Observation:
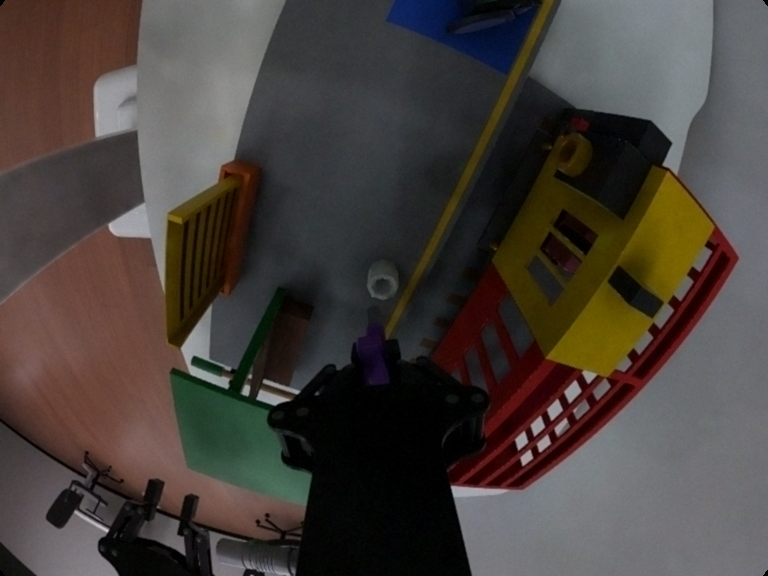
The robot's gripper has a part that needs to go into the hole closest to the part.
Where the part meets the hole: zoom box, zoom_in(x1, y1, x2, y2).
zoom_in(330, 250, 430, 350)
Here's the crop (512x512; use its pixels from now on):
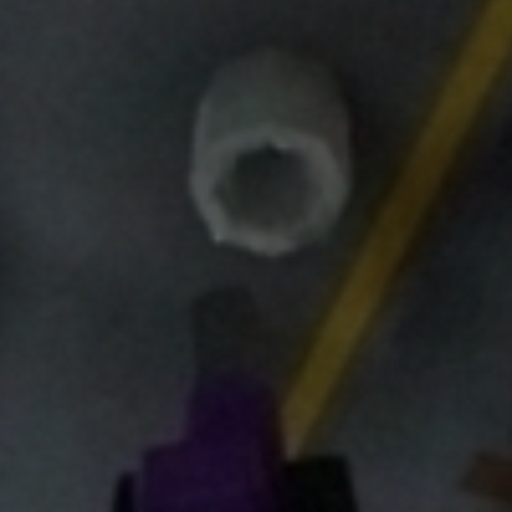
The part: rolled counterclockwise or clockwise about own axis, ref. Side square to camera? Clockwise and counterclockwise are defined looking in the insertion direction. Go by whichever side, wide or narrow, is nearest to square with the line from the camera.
counterclockwise
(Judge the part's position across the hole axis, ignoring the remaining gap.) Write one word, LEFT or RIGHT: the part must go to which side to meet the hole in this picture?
RIGHT
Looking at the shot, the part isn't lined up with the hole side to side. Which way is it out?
Left
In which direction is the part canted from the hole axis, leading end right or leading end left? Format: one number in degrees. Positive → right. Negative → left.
-3
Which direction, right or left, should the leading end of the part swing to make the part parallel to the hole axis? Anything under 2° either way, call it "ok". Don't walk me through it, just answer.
right
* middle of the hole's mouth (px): x=270, y=190
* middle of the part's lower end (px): x=226, y=302
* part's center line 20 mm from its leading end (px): x=230, y=392
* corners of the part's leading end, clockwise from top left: x=195, y=288, x=244, y=276, x=257, y=317, x=209, y=328
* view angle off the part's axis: 34°
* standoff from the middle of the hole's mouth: 28.1 mm
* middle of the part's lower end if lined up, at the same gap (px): x=267, y=298
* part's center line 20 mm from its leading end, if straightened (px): x=221, y=394
